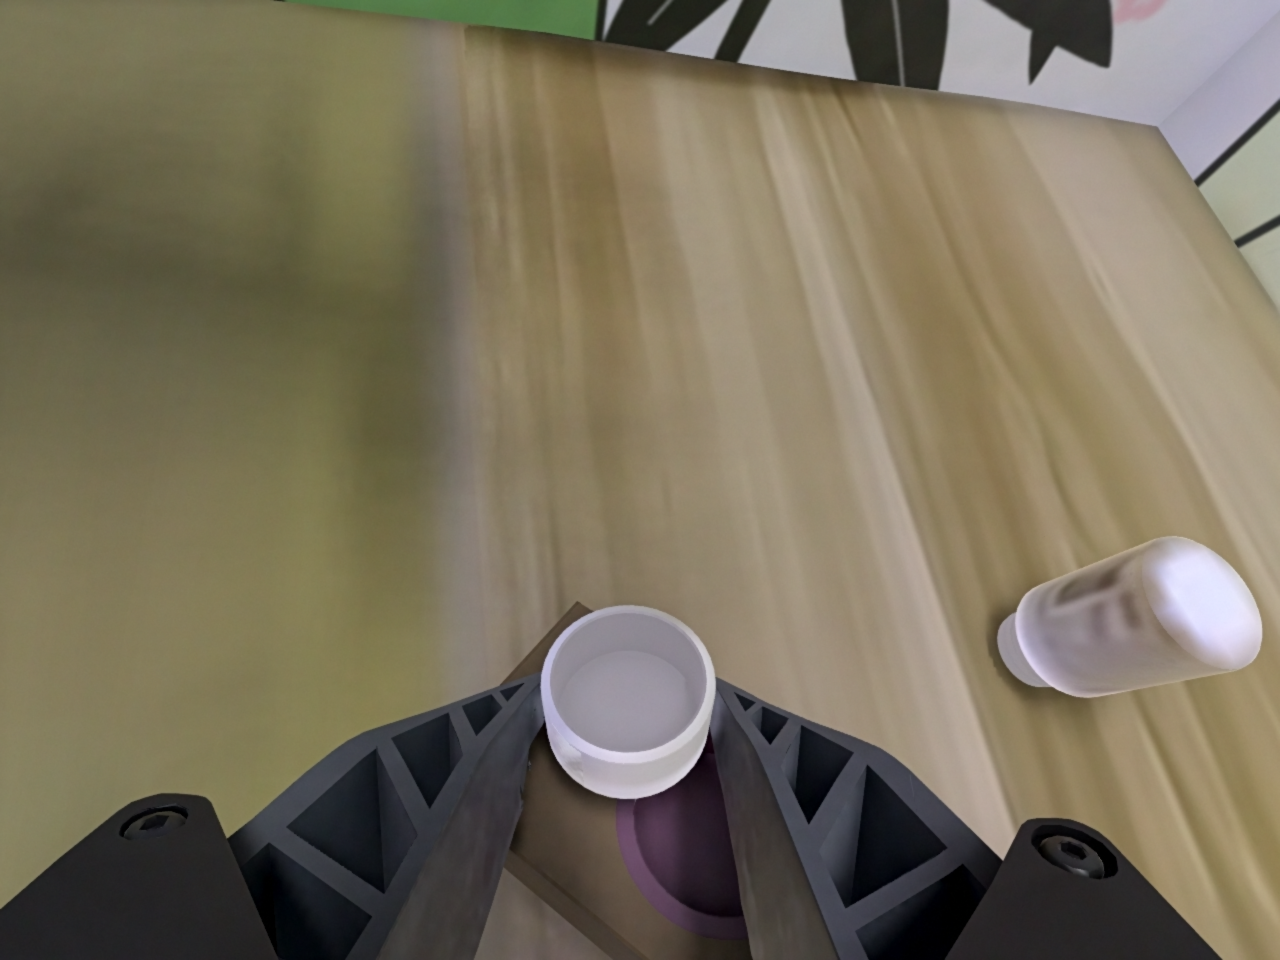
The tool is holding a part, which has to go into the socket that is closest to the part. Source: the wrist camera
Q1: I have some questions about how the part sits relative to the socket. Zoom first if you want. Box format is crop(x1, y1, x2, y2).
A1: crop(300, 450, 810, 960)
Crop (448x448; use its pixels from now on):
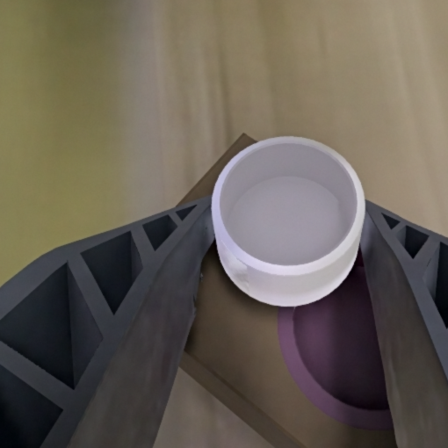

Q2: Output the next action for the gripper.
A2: Swing the part's tail end 3° right, pivoting on its leading end. Shift the part 19.4 mm right and 6.1 mm toward the camera. Then slide it straight in.

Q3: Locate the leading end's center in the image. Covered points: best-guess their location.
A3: (288, 235)

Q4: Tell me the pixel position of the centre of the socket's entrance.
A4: (367, 322)

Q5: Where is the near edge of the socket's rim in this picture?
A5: (350, 405)

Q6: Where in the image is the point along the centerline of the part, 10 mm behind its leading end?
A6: (288, 209)

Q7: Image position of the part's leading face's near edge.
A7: (264, 305)

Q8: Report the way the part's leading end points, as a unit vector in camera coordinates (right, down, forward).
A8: [-0.02, 0.72, 0.70]

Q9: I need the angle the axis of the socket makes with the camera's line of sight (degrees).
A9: 21°

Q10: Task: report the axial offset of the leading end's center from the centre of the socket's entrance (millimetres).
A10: 12.1 mm

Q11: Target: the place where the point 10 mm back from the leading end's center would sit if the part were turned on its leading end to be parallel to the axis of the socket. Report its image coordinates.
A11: (291, 210)

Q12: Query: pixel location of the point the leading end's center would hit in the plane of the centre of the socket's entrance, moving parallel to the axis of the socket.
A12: (284, 262)

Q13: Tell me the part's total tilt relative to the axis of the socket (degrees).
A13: 3°
